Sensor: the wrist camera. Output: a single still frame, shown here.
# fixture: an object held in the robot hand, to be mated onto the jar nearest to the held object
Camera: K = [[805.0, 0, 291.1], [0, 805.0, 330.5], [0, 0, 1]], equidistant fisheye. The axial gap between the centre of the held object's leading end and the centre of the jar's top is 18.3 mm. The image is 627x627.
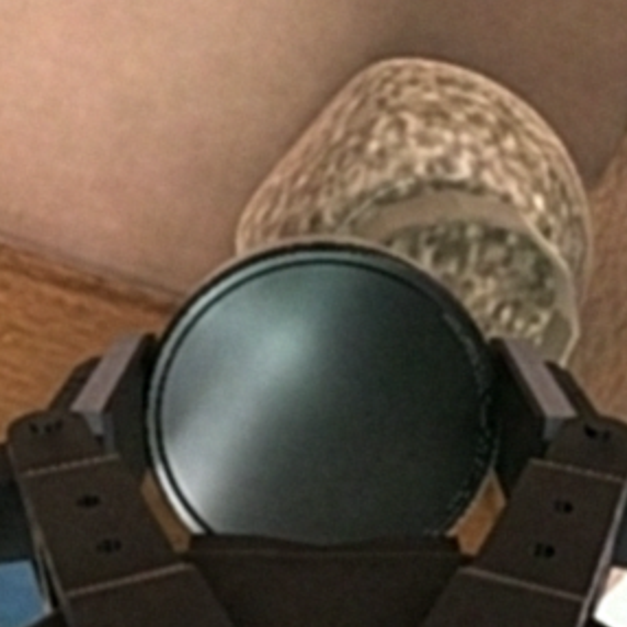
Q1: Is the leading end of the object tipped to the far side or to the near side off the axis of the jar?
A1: far side
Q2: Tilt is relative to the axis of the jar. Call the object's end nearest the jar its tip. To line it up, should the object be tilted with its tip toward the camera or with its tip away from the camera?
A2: Tilt it 18° with its tip toward the camera.
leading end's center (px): (321, 400)
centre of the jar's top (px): (452, 337)
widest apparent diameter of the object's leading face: 328 px
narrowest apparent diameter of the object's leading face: 312 px
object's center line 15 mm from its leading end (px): (322, 424)
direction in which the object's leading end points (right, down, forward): [0.02, -0.21, 0.98]
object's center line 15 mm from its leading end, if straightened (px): (325, 447)
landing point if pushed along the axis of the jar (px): (316, 351)
